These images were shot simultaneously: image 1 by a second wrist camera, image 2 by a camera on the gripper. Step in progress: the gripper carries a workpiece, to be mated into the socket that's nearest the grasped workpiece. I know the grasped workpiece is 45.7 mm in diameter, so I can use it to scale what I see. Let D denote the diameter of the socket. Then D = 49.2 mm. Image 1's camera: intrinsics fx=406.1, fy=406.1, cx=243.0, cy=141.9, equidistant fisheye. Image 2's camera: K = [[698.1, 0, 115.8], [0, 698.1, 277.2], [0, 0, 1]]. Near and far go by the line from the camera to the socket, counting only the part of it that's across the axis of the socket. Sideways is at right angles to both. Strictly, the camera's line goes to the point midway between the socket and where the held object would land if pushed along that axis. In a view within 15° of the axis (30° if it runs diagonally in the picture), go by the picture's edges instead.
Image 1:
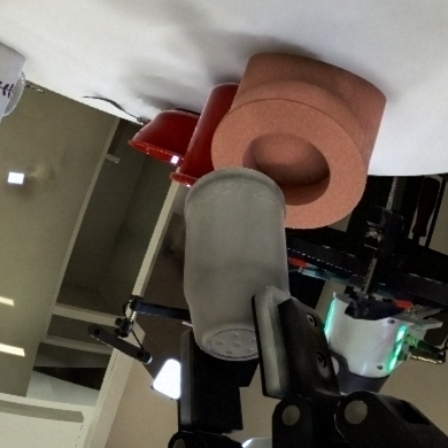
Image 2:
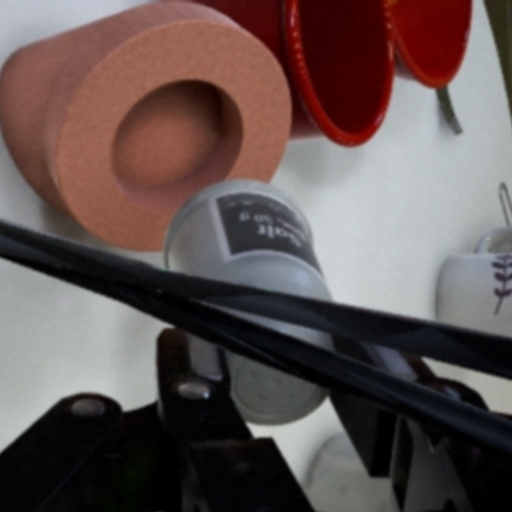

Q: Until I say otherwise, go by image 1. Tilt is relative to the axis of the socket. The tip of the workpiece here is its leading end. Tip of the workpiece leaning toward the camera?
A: No
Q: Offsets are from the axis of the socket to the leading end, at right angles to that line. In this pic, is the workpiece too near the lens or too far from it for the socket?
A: Too near
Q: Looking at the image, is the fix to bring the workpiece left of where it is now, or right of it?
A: The fix is to bring it right.
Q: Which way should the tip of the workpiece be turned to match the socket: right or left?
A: Right
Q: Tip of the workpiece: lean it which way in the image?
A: Right
